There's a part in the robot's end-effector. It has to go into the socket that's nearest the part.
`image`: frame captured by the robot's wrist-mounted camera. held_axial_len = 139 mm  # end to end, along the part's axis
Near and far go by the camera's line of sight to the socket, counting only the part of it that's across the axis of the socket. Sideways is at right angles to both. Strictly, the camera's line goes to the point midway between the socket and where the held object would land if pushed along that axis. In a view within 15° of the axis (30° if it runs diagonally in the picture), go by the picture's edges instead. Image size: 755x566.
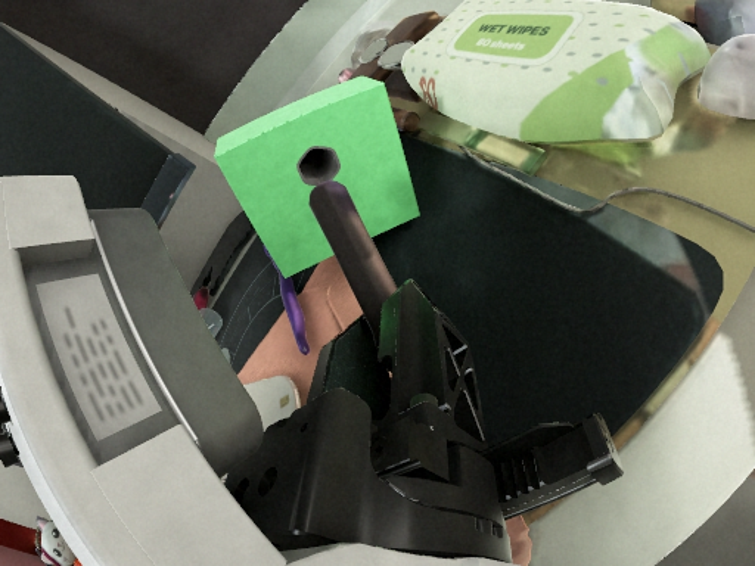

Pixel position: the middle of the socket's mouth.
(318, 166)
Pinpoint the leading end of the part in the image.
(324, 191)
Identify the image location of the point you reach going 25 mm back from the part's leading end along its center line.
(345, 231)
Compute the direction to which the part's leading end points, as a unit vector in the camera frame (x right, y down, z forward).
[-0.42, -0.82, 0.40]
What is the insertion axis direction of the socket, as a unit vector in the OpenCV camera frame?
[-0.34, -0.59, 0.73]
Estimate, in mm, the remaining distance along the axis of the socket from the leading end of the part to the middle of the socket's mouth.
30.5 mm
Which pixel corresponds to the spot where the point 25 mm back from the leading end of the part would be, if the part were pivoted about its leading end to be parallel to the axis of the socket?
(338, 215)
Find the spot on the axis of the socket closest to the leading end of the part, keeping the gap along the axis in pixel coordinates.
(332, 187)
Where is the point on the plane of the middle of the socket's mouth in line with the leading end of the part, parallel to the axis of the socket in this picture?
(312, 169)
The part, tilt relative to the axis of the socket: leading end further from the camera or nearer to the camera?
Nearer
